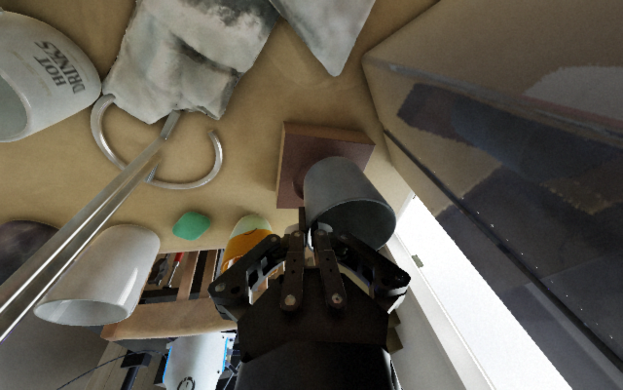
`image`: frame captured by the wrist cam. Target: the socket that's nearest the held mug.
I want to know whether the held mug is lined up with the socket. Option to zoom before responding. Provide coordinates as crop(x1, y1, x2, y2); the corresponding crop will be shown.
crop(260, 100, 420, 260)
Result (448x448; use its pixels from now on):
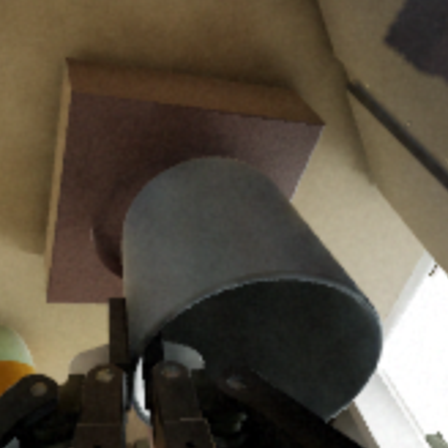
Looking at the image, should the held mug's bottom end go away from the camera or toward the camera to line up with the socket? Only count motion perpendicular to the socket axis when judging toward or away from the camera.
away
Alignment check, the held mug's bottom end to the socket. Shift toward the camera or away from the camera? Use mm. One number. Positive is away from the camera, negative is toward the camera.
8
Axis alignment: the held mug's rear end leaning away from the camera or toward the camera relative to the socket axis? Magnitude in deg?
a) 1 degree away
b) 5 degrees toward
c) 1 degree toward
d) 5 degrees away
b
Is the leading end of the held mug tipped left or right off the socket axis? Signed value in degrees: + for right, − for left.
2
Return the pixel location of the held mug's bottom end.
[204, 231]
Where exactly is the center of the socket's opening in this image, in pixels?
[173, 227]
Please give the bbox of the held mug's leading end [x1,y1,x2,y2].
[122, 156, 284, 293]
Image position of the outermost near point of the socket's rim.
[146, 160]
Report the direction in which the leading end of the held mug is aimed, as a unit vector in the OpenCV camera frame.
[-0.11, -0.60, 0.79]
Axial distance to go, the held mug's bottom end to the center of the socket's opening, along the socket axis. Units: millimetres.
21 mm
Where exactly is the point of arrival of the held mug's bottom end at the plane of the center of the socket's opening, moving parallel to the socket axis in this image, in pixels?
[193, 205]
